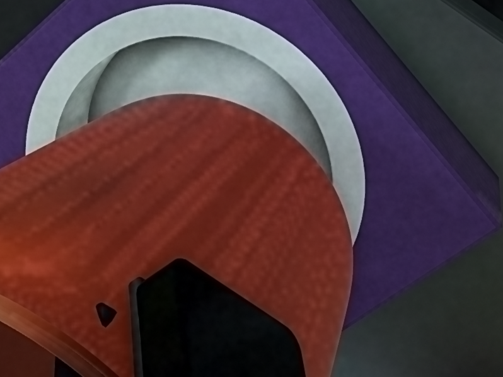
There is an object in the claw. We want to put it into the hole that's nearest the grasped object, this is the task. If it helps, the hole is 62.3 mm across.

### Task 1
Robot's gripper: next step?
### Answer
Tilt the object's back end 7° to the right and 4° toward the top of the picture, pivoting on its leading end. Shift the object 11 mm to the left. Then push it straight in.
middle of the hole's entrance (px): [188, 176]
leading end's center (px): [208, 231]
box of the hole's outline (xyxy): [53, 37, 331, 307]
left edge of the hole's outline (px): [53, 164]
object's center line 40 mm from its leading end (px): [110, 354]
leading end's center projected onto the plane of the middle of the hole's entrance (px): [238, 181]
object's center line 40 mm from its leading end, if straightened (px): [140, 342]
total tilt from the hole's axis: 8°
